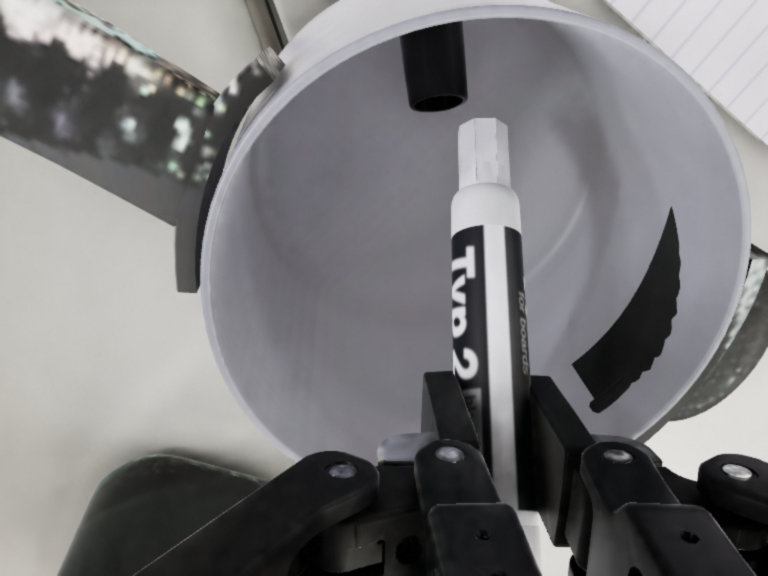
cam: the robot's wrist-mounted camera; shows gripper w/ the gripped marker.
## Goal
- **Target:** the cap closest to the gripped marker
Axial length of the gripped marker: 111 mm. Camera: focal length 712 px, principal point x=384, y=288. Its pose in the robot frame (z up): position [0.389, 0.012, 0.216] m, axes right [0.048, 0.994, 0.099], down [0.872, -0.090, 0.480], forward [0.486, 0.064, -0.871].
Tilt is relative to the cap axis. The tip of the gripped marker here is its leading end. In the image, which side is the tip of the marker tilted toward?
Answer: Right

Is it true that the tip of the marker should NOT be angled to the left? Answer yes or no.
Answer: no

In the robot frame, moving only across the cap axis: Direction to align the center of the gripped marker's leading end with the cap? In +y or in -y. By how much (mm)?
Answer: -y, 9 mm

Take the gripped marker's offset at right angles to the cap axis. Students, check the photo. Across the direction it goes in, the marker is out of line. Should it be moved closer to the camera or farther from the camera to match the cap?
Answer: Farther

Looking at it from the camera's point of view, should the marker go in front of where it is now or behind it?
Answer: behind

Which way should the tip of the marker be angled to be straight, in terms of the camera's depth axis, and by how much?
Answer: Toward the camera, 17°

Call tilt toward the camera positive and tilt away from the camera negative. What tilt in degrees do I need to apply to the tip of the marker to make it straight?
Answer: +17°

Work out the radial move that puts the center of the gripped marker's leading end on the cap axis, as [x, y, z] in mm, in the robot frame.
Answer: [5.4, -8.9, -8.5]

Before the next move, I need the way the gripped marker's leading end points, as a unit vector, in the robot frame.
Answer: [-0.66, 0.12, -0.74]

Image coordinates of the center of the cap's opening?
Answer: x=438, y=103

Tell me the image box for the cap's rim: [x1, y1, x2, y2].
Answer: [414, 95, 462, 111]

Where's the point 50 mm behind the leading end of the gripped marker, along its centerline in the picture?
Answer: x=489, y=316

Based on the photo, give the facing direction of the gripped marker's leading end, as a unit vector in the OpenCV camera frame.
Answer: [0.01, -0.94, 0.34]

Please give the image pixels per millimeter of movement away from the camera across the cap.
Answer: 1.1

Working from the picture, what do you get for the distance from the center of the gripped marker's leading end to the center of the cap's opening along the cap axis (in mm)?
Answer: 11 mm

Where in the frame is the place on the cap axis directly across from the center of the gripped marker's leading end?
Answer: x=442, y=144

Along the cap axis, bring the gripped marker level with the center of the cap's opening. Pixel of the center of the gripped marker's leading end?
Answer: x=477, y=88

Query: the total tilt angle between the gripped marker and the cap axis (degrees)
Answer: 18°
